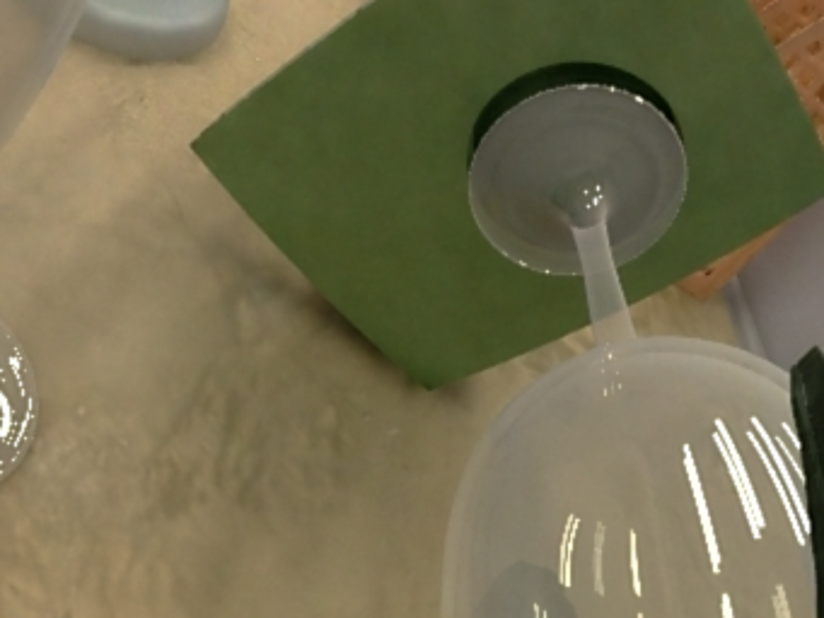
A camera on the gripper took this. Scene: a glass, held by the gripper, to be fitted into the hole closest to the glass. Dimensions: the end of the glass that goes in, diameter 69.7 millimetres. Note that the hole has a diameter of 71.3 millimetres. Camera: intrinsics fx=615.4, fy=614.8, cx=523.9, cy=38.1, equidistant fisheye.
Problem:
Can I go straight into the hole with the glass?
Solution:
No. Swing the glass's back end 5 degrees left, pivoting on its leading end. Shift the glass 4 mm towards the camera. Then guide it straight in.
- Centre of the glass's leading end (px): [579, 185]
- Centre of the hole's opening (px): [576, 164]
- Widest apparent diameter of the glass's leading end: 218 px
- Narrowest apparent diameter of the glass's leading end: 184 px
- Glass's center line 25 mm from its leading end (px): [589, 229]
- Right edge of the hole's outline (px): [685, 154]
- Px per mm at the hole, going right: 3.1
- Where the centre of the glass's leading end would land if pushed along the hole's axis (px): [578, 175]
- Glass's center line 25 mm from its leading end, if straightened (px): [582, 231]
